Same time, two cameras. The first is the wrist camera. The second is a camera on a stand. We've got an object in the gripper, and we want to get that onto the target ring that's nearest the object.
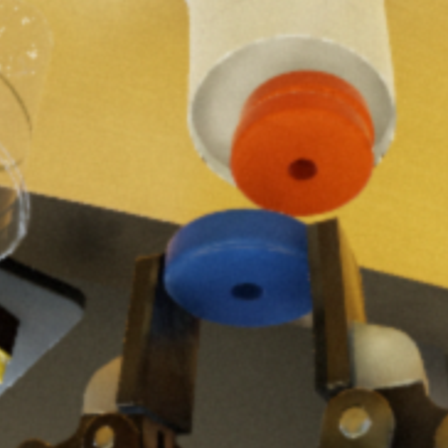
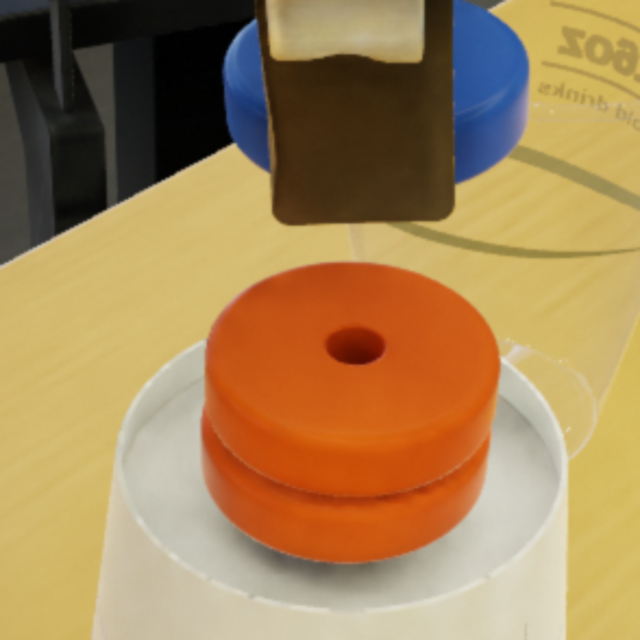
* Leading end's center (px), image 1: (248, 255)
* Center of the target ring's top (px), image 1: (302, 170)
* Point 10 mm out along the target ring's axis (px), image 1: (304, 198)
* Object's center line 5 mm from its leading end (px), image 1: (247, 273)
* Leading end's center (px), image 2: (379, 121)
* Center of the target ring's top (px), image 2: (355, 343)
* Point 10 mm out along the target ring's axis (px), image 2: (359, 281)
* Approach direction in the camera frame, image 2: [-0.13, 0.80, 0.59]
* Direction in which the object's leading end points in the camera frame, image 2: [-0.05, 0.82, 0.58]
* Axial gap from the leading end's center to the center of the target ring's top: 25.1 mm
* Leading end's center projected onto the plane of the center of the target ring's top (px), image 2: (368, 279)
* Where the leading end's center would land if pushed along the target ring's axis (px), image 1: (250, 180)

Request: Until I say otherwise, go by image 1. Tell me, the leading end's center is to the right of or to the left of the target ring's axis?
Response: Left

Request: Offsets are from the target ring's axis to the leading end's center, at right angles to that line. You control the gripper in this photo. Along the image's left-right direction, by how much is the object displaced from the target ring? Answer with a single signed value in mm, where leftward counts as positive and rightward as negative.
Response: +13.4 mm

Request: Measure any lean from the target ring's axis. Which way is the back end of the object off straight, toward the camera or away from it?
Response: Away from the camera, by 5°.

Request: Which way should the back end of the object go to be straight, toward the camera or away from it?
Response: Toward the camera, by 5°.

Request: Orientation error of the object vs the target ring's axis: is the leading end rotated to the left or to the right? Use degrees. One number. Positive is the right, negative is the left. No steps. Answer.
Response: 0

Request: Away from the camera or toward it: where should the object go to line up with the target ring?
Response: Toward it

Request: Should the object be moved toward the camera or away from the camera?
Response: toward the camera
